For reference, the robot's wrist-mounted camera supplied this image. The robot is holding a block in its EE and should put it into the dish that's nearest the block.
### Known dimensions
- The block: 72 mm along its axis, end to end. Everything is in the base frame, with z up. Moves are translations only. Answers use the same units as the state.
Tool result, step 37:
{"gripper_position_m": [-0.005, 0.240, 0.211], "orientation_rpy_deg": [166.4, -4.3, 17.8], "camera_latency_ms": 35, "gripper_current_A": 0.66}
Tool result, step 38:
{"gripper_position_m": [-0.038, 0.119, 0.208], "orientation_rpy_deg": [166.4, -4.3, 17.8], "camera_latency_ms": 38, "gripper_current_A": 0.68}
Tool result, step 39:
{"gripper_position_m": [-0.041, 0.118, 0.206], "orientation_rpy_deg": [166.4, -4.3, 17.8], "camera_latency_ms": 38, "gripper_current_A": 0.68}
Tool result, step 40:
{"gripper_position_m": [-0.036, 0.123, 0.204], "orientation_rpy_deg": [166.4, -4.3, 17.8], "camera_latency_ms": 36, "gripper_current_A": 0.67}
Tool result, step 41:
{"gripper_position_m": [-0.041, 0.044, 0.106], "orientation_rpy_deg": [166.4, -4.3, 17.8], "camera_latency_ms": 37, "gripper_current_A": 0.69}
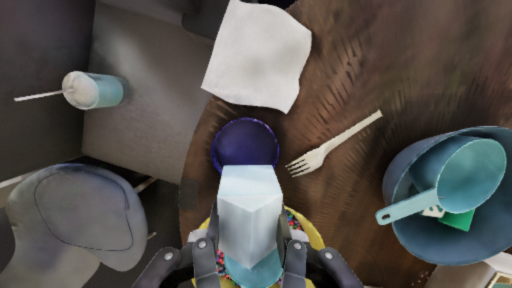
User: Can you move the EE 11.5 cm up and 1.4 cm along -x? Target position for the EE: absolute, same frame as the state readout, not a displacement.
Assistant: [-0.055, 0.044, 0.221]
